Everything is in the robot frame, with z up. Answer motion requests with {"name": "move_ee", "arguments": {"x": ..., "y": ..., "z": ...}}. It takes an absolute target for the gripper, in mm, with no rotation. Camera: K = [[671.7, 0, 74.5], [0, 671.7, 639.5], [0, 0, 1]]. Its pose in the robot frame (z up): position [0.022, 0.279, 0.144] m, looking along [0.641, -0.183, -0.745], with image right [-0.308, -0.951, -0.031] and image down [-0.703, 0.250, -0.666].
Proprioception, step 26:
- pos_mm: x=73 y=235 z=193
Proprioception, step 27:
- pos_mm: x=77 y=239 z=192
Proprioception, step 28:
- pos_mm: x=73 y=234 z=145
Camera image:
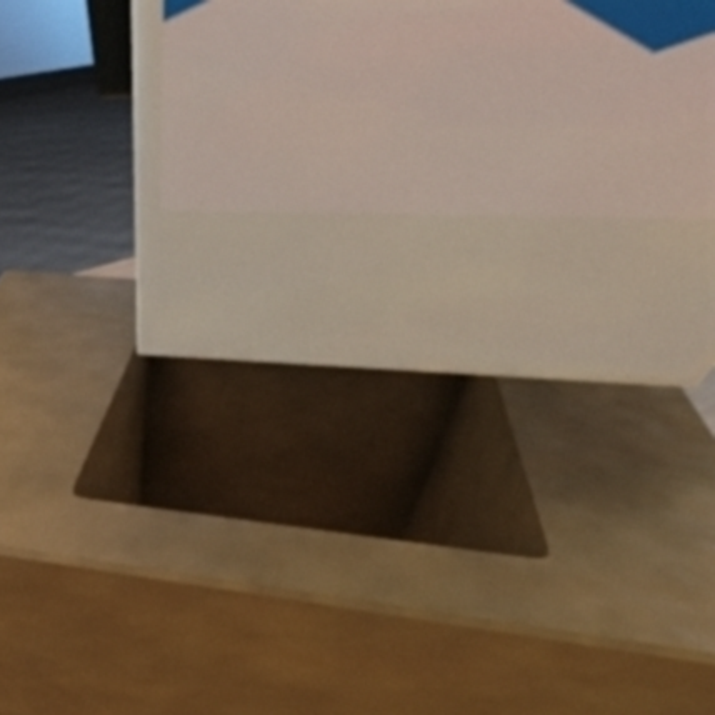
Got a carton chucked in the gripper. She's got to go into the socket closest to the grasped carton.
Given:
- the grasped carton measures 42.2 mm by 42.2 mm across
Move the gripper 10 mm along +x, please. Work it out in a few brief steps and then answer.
Now at x=73 y=234 z=145
Move by x=10 y=0 z=0
x: 73 + 10 = 83
y: 234 + 0 = 234
z: 145 + 0 = 145
Final answer: {"name": "move_ee", "arguments": {"x": 83, "y": 234, "z": 145}}
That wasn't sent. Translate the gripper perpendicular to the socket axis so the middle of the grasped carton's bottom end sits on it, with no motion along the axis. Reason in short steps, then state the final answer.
Now at x=73 y=234 z=145
Move by x=0 y=5 z=0
x: 73 + 0 = 73
y: 234 + 5 = 239
z: 145 + 0 = 145
Final answer: {"name": "move_ee", "arguments": {"x": 73, "y": 239, "z": 145}}
